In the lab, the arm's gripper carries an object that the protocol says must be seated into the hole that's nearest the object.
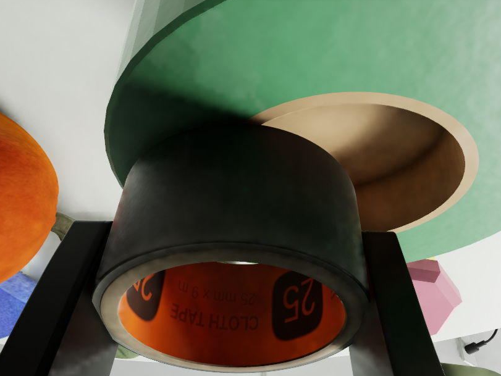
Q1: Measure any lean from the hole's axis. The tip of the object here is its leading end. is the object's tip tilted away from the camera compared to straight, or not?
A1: yes

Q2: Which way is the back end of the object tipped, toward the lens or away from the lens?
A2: Toward the lens

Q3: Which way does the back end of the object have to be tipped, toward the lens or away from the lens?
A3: Away from the lens

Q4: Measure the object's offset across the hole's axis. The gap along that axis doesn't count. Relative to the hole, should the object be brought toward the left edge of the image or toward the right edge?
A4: It should be brought toward the right edge.

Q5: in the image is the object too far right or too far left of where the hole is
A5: too far left

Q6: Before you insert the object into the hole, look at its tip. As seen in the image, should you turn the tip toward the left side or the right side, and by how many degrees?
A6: The right side, 2 degrees

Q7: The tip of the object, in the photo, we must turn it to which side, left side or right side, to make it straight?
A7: right

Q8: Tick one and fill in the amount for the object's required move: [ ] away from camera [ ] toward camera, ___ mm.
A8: Toward camera, 3 mm
